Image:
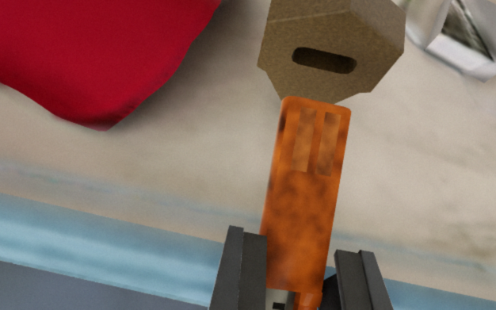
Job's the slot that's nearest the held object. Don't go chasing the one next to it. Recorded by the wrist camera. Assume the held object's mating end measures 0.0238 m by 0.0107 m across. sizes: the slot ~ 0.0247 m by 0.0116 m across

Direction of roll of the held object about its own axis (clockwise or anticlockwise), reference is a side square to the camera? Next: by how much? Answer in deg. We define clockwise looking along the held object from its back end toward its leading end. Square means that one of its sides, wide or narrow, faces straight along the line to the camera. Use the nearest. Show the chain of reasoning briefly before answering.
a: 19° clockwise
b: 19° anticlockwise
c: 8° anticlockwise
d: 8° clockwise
Across its leading end, its midline runs from (283, 96) to (348, 110)
Square to the camera, that would run from (282, 98) to (352, 109)
So it's rolled about 19° clockwise
Answer: a
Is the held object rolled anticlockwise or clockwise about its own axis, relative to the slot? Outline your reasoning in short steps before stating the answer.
Across its leading end, its midline runs from (283, 96) to (348, 110)
Matched to the slot, that would run from (282, 97) to (350, 110)
So it's rolled about 8° clockwise
Answer: Clockwise
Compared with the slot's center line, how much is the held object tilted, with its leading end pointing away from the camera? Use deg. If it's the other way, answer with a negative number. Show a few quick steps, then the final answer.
If it were straight, the held object would be seen about 61° from end-on
It's seen about 78° from end-on
Its back end leans 78 - 61 = 17° further from the camera, so its leading end points nearer to the camera
Answer: -17
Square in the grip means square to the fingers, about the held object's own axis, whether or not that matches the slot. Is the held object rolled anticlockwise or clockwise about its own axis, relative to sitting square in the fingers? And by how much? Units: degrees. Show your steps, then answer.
Across its leading end, its midline runs from (283, 96) to (348, 110)
Square in the fingers, that would run from (283, 97) to (350, 110)
So it's rolled about 6° clockwise
Answer: 6° clockwise
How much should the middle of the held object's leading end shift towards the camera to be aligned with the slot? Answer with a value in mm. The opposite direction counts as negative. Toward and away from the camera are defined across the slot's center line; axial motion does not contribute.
-8.8
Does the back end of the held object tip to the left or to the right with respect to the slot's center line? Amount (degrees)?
1° left
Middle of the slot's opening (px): (323, 61)
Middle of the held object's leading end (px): (316, 103)
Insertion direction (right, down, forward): [0.19, -0.91, 0.36]
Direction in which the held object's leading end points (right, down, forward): [0.18, -0.98, 0.06]
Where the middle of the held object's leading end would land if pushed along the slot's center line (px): (325, 46)
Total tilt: 18°
